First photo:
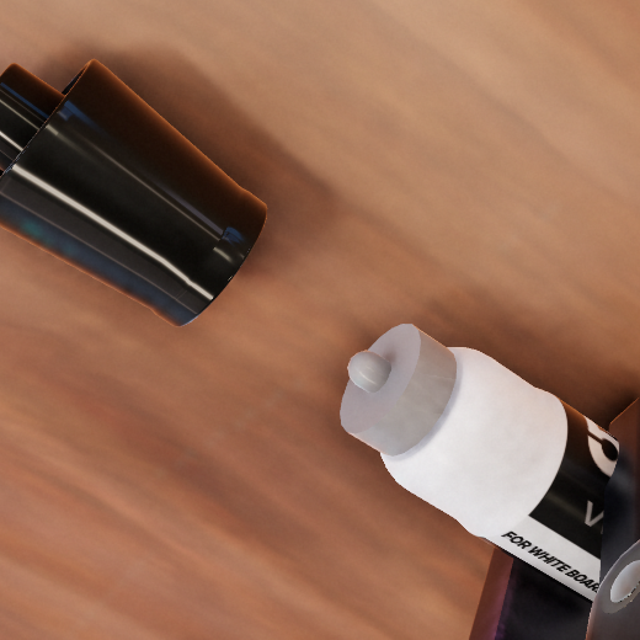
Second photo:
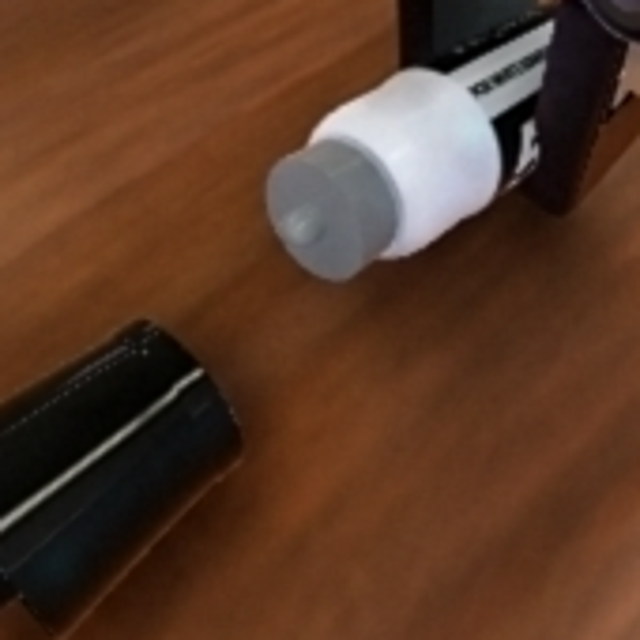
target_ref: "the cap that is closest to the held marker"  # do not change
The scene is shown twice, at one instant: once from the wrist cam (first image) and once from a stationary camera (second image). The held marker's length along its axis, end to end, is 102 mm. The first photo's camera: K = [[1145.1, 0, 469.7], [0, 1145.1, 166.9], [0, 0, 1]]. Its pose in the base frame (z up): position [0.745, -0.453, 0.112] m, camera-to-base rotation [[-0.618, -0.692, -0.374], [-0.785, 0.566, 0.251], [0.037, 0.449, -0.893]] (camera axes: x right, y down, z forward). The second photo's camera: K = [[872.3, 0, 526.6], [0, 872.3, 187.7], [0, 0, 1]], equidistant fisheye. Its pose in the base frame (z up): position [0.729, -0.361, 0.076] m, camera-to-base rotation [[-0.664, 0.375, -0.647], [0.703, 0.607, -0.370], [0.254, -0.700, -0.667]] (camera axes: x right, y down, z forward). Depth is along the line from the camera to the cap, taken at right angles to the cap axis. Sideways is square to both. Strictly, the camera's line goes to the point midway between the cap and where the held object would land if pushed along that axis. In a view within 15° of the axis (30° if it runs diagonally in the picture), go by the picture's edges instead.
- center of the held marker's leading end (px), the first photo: (352, 359)
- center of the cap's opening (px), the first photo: (221, 265)
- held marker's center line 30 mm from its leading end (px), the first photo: (555, 489)
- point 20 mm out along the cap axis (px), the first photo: (367, 368)
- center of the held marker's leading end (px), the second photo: (284, 238)
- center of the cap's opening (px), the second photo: (185, 391)
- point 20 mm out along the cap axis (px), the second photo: (337, 273)
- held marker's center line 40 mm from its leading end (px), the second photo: (516, 93)
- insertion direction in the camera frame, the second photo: [-0.55, 0.46, -0.70]
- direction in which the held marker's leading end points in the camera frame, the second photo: [-0.53, 0.41, -0.75]
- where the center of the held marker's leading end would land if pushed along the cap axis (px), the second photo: (156, 330)
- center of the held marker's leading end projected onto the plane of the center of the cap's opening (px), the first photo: (232, 274)
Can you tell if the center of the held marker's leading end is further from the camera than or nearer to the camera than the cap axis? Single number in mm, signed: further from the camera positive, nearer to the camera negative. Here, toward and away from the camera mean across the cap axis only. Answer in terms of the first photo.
-7
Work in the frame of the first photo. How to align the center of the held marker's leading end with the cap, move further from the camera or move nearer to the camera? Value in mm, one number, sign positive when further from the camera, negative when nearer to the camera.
7
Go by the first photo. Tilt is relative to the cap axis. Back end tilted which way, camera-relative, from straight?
Away from the camera.
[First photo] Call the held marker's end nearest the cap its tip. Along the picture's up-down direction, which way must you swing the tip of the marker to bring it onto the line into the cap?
Upward
